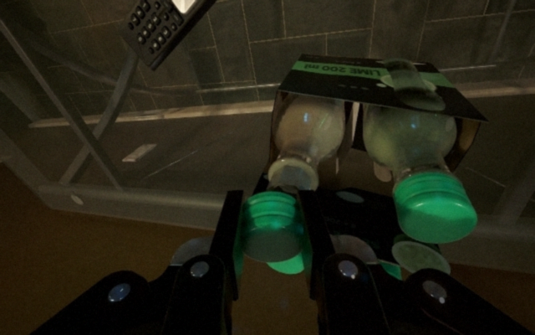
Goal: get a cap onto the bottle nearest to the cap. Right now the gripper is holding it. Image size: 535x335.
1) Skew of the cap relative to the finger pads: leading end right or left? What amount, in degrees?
Right, 1°
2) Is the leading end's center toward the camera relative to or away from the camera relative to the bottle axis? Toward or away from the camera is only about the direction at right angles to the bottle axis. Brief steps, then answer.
Leading end at (271, 211), bottle at (286, 199)
Gap along the axis ≈ 10.9 mm
Pushed straight on, it lands at (277, 194)
Its miss has a component of 2.2 px toward the camera
Scale that way ≈ 1.49 px/mm
Offset = 2.2 / 1.49 = 1.5 mm
=> Toward
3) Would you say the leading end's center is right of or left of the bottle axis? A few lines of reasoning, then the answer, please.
Leading end at (271, 211), bottle at (286, 199)
Gap along the axis ≈ 10.9 mm
Pushed straight on, it lands at (277, 194)
Its miss has a component of 9.8 px left
Scale that way ≈ 2.16 px/mm
Offset = 9.8 / 2.16 = 4.5 mm
=> Left
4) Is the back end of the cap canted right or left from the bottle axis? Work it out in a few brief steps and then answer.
Leading end at (271, 211)
10 mm back along its center line: (271, 231)
If it were straight, that would be at (264, 230)
The difference has a component of 6.9 px right
At about 2.53 px/mm, that's 6.9 / 2.53 = 2.7 mm
Its back end leans asin(2.7 / 10) = 16° that way, so its leading end points left
=> Right
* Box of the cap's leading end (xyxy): [241, 190, 301, 229]
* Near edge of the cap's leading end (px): (277, 190)
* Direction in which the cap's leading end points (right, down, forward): [0.01, -0.64, 0.77]
